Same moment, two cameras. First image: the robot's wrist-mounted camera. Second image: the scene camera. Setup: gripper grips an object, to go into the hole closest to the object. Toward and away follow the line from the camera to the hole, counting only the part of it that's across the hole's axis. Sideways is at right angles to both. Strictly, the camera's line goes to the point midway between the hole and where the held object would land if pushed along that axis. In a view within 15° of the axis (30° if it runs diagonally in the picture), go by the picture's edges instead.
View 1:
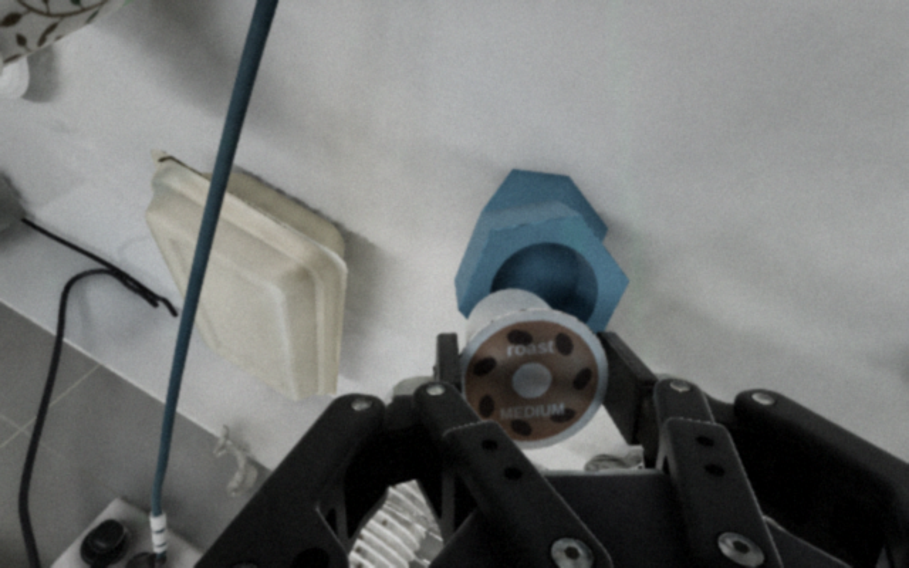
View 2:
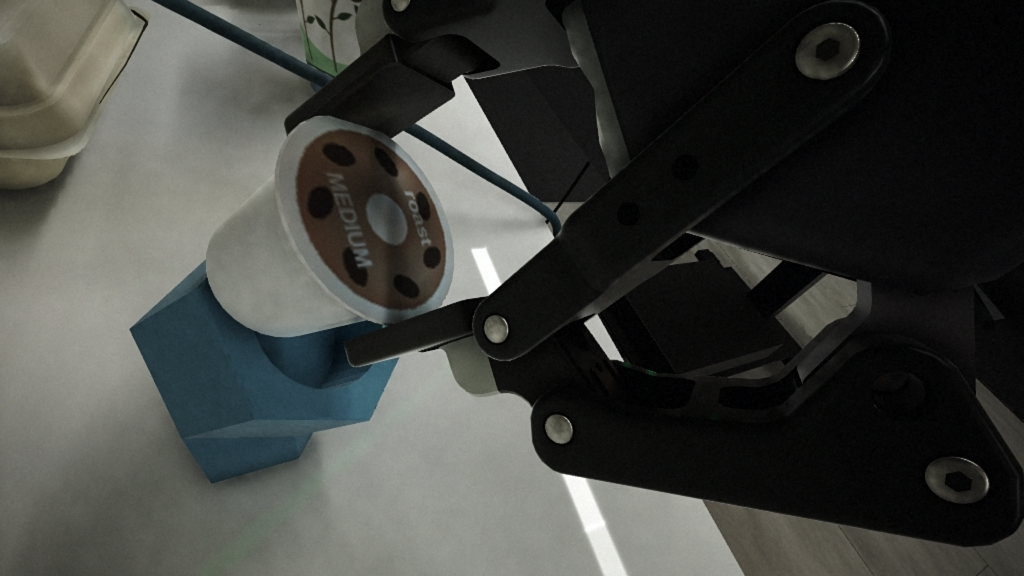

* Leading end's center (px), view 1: [509, 330]
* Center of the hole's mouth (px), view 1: [544, 295]
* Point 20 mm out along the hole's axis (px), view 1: [555, 313]
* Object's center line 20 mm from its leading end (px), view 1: [518, 351]
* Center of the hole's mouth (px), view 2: [325, 317]
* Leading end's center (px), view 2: [275, 274]
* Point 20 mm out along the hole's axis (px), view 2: [368, 299]
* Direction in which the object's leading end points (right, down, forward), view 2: [-0.83, 0.28, 0.47]
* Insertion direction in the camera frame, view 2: [-0.83, 0.29, 0.49]
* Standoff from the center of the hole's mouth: 0.3 cm
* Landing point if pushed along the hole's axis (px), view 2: [270, 277]
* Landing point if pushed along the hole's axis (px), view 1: [508, 327]
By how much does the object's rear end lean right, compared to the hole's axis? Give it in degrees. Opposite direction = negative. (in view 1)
1
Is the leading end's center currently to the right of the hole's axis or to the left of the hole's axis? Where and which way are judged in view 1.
Left
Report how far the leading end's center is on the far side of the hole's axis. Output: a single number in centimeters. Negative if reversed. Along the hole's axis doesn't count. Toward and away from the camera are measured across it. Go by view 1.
0.6
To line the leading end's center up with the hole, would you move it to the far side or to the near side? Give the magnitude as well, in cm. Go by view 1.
0.6 cm to the near side
